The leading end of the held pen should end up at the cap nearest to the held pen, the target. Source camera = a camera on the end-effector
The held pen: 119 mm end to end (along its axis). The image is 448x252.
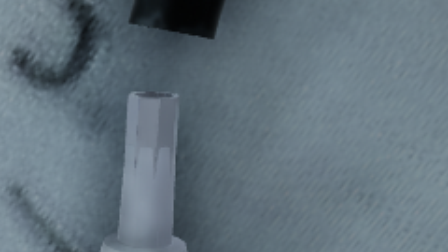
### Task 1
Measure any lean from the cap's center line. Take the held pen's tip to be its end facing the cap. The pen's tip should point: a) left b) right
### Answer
b
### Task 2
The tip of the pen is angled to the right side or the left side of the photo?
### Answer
It is angled to the left side.
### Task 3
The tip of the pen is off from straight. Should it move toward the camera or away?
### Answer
away
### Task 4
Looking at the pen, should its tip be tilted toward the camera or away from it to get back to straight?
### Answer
away
